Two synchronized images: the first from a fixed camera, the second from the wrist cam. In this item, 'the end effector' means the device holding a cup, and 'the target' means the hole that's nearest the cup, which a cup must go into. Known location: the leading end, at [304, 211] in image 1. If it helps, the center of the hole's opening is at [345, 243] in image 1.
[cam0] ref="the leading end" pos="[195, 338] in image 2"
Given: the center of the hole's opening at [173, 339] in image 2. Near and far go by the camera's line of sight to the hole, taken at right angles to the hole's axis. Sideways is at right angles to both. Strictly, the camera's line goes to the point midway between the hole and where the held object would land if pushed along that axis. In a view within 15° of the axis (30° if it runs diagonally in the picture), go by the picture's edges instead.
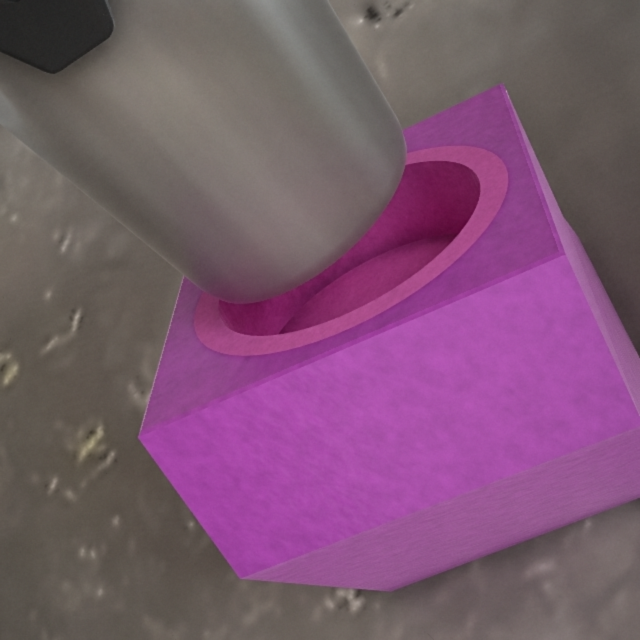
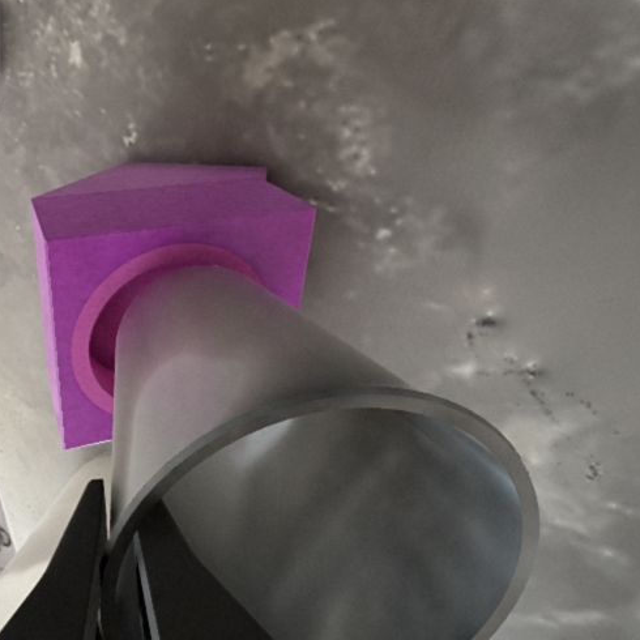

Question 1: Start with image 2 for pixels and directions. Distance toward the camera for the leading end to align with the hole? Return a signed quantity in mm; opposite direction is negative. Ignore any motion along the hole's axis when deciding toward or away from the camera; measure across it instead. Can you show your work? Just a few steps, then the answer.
Image 2: leading end at [195, 338], hole at [173, 339]
Image 1: leading end at [304, 211], hole at [345, 243]
Let g be the gap along the axis, d the offset away from image 2's camera, and s the offset to the right in image 2
s ≈ 7.0 mm
In image 2 it looks 4.0 mm out along the axis: 0.65 g + 0.76 d - 0.02 s = 4.0
In image 1 it looks 11.2 mm out along the axis: 0.92 g + 0.12 d + 0.37 s = 11.2
Solving: g = 9.7 mm, d = -2.9 mm
Answer: -2.9
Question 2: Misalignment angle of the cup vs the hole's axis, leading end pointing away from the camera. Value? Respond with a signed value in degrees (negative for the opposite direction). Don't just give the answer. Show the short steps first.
If it were straight, the cup would be seen about 42° from end-on
It's seen about 30° from end-on
Its rear end leans 42 - 30 = 12° toward the camera, so its leading end points away from the camera
Answer: 12
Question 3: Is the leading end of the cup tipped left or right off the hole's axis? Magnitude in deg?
Right, 5°
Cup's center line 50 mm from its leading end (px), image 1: [166, 50]
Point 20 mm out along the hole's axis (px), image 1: [305, 171]
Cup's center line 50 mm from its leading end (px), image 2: [239, 423]
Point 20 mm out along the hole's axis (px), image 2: [194, 370]
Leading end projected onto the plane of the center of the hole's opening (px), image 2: [185, 324]
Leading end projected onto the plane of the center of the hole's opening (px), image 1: [323, 244]
